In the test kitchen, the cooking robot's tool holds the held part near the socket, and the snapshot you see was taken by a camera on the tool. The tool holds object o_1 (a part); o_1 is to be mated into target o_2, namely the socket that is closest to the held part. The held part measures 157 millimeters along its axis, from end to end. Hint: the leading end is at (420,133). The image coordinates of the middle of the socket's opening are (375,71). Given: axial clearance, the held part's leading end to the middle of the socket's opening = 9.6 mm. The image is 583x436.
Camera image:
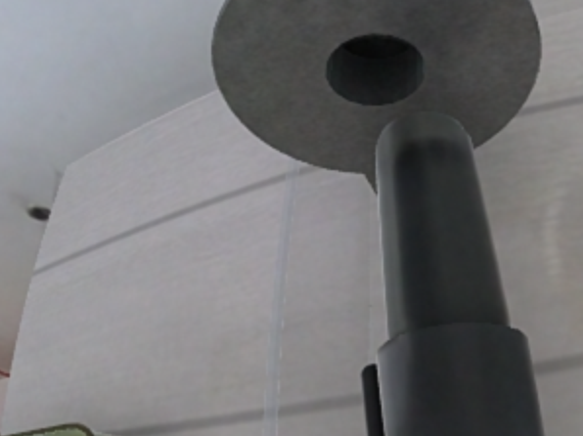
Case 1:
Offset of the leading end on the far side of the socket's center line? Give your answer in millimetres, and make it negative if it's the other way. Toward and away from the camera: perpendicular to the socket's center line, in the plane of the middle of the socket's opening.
3.4
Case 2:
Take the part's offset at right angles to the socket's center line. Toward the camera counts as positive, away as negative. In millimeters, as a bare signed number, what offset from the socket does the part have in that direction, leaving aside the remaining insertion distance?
-3.4
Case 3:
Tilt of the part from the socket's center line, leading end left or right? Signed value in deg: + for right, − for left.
-4
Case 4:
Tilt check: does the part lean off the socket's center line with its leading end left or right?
Left
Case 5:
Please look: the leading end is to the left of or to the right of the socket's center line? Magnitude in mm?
Right, 6.4 mm
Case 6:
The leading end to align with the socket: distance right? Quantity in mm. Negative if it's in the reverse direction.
-6.4
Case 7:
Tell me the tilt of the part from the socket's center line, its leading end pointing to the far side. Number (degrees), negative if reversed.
-3
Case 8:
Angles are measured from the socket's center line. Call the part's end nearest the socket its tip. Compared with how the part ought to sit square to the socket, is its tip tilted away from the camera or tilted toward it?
Toward it
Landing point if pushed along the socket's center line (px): (419,87)
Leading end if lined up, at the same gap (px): (373,116)
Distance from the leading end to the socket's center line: 7.2 mm
